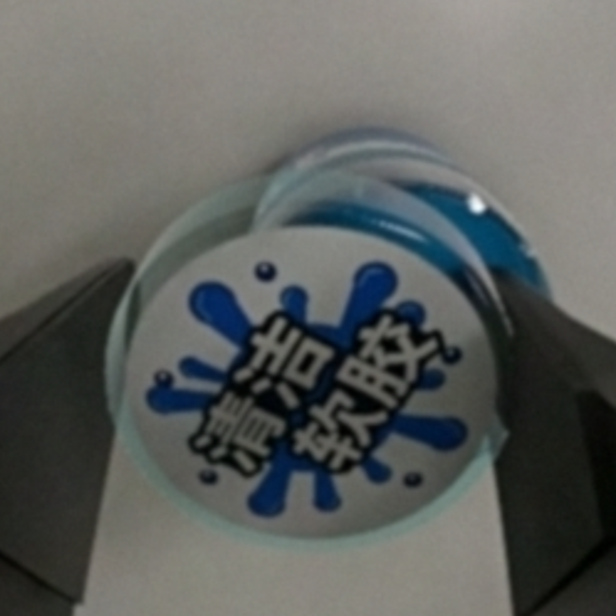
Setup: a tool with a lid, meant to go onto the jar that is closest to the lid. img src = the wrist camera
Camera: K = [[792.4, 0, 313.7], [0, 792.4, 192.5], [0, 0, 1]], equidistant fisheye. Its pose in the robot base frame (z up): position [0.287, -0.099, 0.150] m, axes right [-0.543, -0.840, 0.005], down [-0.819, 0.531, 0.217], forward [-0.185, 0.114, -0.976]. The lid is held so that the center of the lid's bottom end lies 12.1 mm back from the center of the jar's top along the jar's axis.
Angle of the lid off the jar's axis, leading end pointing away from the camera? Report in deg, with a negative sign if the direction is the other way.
-4.7
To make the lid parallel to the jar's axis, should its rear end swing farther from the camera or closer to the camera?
closer
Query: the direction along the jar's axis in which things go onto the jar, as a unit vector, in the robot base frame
[0.00, 0.00, -1.00]
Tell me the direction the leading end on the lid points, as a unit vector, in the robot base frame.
[0.06, -0.07, -1.00]
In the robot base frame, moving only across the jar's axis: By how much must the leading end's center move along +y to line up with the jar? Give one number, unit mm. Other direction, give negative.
-11.1
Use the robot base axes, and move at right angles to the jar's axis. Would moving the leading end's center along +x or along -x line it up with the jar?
-x
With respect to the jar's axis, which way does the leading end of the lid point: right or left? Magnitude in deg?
2.2° right
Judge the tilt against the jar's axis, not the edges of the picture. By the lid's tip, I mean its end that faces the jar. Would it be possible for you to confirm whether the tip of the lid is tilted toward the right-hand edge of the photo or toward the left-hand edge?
It is tilted toward the right-hand edge.
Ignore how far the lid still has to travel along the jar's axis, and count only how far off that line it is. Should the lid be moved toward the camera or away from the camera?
away from the camera
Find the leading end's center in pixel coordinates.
x=312, y=353
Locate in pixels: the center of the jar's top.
x=397, y=347
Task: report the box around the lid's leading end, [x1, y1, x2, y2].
[126, 169, 501, 500]
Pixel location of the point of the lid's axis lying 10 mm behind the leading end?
x=311, y=383
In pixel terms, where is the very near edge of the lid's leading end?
x=282, y=171
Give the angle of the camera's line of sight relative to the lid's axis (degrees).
29.1
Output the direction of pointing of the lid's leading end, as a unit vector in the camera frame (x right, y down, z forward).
[0.02, -0.30, 0.95]
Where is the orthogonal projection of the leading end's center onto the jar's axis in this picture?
x=404, y=375
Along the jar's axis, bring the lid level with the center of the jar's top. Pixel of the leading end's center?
x=312, y=326
